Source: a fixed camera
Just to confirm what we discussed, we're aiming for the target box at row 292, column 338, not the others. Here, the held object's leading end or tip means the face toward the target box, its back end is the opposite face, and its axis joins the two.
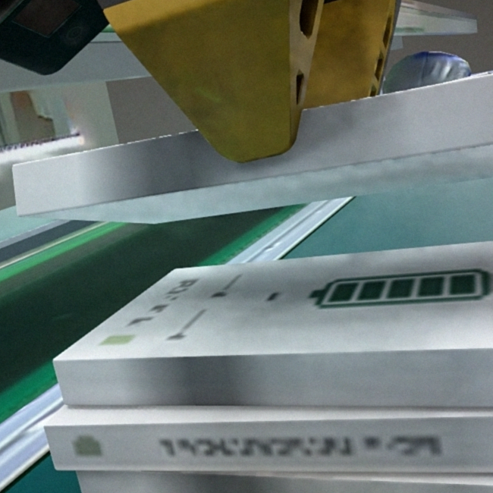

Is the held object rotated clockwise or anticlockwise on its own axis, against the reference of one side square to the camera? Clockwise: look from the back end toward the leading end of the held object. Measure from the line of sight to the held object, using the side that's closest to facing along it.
Clockwise
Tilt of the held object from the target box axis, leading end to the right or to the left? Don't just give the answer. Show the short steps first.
Leading end at (314, 190)
10 mm back along its center line: (310, 152)
If it were straight, that would be at (308, 152)
The difference has a component of 1.6 px to the right
At about 3.89 px/mm, that's 1.6 / 3.89 = 0.4 mm
Its back end leans asin(0.4 / 10) = 2° that way, so its leading end points to the left
Answer: Left
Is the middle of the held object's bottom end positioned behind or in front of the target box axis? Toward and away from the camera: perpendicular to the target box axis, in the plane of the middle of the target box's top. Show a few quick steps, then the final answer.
Leading end at (314, 190), target box at (338, 292)
Gap along the axis ≈ 27.0 mm
Pushed straight on, it lands at (329, 287)
Its miss has a component of 6.4 px away from the viewer
Scale that way ≈ 1.13 px/mm
Offset = 6.4 / 1.13 = 5.7 mm
Answer: Behind
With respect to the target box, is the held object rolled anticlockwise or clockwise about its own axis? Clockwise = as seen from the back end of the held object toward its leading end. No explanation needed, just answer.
Anticlockwise
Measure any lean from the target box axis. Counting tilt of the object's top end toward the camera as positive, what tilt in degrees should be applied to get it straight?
14°
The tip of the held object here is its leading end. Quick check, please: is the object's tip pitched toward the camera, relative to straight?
Yes
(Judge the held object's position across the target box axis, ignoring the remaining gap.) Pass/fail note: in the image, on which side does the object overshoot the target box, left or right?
Left
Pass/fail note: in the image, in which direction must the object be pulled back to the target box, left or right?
Right
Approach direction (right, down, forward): [0.19, 0.95, 0.25]
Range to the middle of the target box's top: 17.8 cm
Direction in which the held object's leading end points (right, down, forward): [0.11, 0.99, 0.01]
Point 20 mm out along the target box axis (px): (327, 219)
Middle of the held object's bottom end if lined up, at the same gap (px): (323, 192)
